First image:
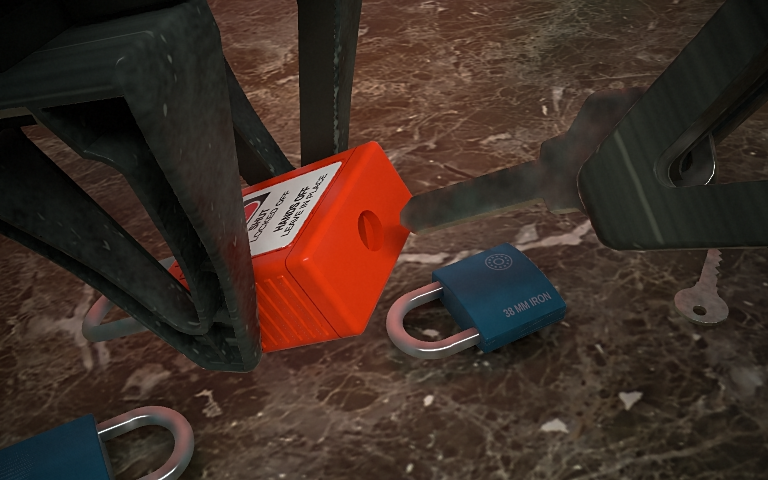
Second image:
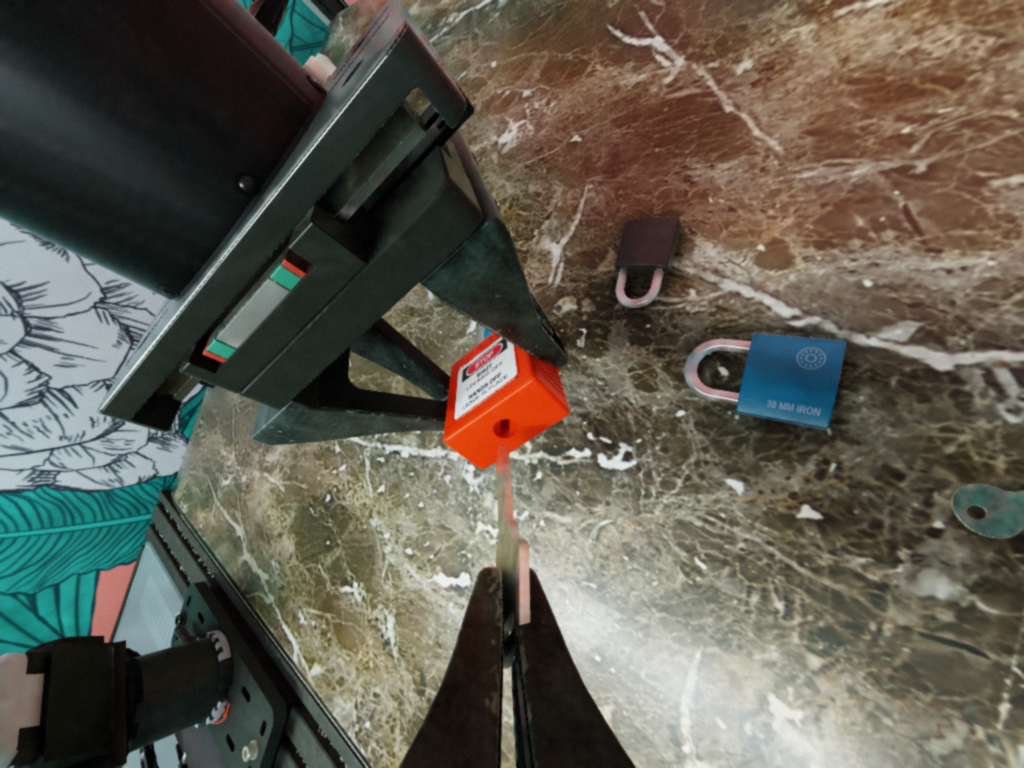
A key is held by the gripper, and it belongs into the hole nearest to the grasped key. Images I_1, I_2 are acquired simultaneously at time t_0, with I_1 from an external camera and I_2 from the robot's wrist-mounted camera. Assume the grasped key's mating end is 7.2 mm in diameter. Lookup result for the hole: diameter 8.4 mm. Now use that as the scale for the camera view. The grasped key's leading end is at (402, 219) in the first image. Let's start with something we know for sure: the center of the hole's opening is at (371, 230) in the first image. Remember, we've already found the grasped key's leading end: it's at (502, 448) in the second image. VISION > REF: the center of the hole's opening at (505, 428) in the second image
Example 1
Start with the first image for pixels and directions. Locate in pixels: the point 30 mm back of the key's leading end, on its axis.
(549, 177)

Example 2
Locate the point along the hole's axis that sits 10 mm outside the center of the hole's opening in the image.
(413, 218)

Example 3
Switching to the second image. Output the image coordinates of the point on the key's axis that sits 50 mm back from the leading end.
(511, 625)

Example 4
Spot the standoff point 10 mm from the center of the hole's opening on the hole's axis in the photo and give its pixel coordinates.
(507, 451)

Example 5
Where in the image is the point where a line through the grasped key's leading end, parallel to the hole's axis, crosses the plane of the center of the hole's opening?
(500, 429)

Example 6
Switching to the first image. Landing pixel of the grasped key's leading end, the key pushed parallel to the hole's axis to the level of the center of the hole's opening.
(366, 230)

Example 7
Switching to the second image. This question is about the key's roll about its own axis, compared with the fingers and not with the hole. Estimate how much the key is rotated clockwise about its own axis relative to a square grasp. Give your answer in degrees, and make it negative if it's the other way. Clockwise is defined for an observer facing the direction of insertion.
14

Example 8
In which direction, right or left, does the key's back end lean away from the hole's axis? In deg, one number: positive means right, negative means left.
0
